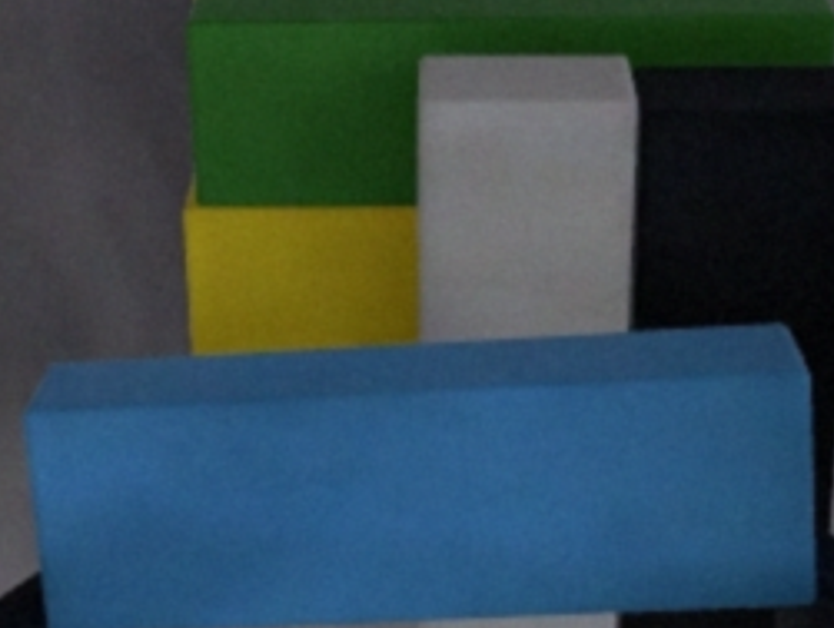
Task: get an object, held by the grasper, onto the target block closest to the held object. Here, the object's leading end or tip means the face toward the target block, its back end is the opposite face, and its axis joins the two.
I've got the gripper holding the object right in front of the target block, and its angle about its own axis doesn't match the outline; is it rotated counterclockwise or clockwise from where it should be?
It's rotated 3° counterclockwise from where it should be.
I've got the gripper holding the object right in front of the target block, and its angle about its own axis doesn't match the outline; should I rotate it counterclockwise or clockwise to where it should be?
Rotate it 3° clockwise.
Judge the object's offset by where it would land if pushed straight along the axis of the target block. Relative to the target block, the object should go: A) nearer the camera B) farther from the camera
B
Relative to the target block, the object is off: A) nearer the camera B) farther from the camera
A
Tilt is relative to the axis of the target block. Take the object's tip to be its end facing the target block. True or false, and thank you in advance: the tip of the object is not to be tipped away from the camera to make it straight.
True
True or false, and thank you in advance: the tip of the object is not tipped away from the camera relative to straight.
False
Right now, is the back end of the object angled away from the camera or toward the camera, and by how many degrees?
Toward the camera, 9 degrees
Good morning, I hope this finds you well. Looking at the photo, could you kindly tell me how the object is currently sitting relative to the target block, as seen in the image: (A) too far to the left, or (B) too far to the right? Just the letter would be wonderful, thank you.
B
